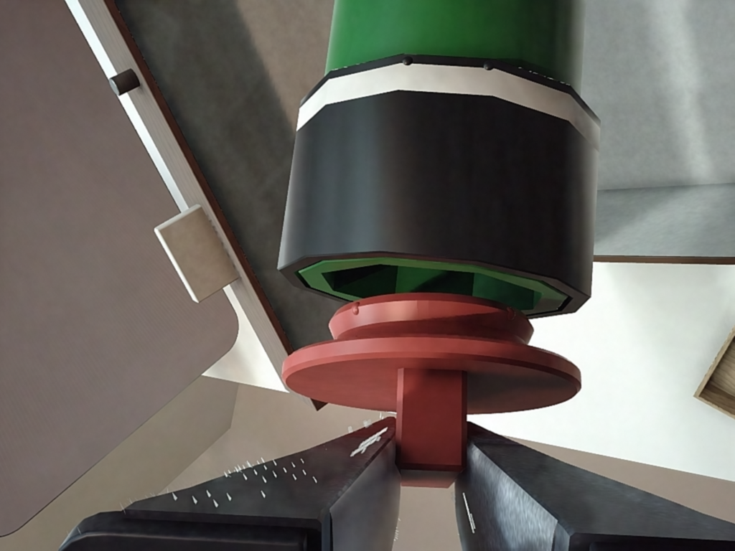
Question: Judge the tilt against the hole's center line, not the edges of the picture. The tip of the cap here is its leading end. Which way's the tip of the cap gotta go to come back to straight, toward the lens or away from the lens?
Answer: Toward
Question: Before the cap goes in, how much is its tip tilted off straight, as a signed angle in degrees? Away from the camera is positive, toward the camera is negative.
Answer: +7°
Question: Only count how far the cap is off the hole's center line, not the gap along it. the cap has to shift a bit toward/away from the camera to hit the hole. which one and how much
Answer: toward, 2.5 mm
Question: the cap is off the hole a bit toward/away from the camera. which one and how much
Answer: away, 2.5 mm
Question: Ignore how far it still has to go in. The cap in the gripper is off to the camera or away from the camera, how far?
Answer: Away from the camera, 2.5 mm.
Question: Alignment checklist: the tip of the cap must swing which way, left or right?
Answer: right
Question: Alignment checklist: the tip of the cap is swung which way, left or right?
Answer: left
